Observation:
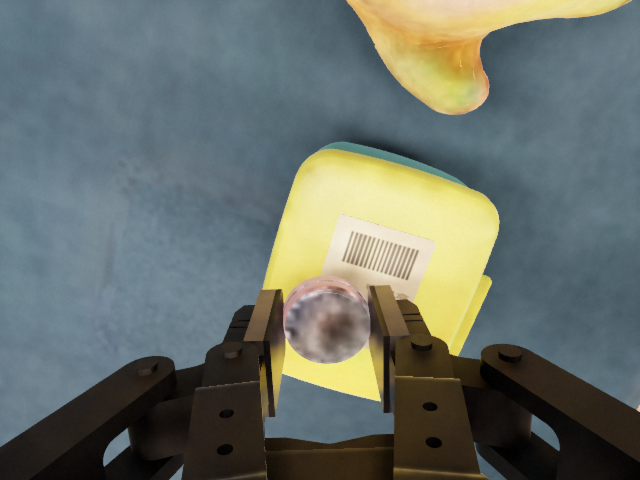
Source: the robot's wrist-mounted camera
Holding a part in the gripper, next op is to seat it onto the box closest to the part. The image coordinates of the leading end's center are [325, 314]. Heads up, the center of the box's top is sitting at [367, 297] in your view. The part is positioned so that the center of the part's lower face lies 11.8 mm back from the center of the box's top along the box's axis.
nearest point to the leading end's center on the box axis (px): [368, 314]
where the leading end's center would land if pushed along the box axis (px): [327, 297]

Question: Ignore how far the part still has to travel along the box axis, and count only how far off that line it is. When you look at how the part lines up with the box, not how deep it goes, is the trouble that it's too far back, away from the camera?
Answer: Yes
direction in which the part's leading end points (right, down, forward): [0.00, -0.34, 0.94]
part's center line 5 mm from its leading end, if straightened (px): [324, 322]

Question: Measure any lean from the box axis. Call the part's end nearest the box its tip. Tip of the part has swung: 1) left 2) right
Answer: 1

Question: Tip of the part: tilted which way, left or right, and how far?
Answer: 3.9° to the left
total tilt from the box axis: 4.0°
